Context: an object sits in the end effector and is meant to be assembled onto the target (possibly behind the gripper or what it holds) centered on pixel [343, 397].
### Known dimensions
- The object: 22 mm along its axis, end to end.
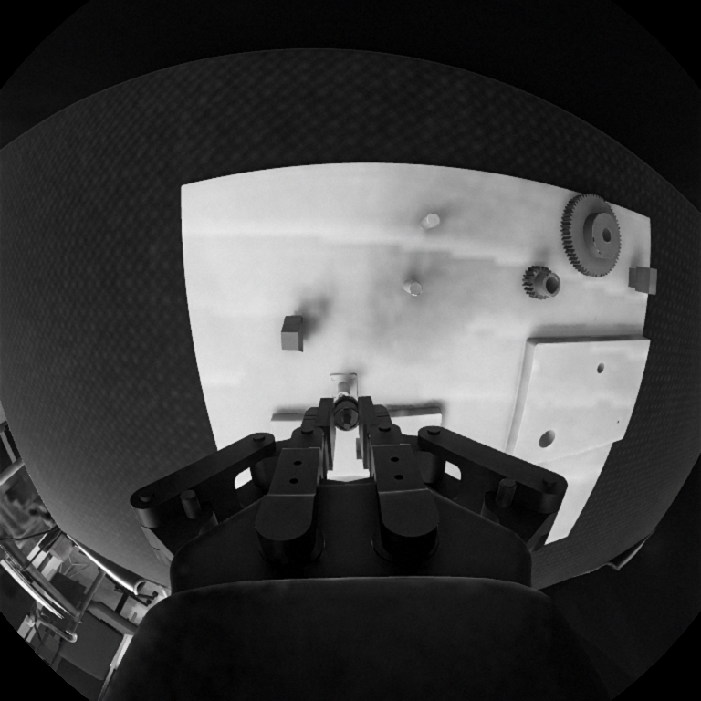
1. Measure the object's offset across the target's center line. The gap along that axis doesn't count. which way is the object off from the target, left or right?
right
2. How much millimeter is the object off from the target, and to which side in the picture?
1.5 mm to the right
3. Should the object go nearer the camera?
No
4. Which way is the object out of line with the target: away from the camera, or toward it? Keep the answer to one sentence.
It is out of line toward the camera.
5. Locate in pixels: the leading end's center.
[346, 407]
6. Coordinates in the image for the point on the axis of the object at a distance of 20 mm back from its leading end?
[346, 424]
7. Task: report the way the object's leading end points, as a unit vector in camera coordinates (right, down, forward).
[-0.02, -0.22, 0.97]
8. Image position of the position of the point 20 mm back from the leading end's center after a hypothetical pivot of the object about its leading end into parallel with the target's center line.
[346, 427]
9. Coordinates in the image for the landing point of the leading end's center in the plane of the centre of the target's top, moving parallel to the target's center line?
[346, 394]
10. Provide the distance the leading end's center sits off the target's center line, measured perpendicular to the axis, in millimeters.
2.4 mm
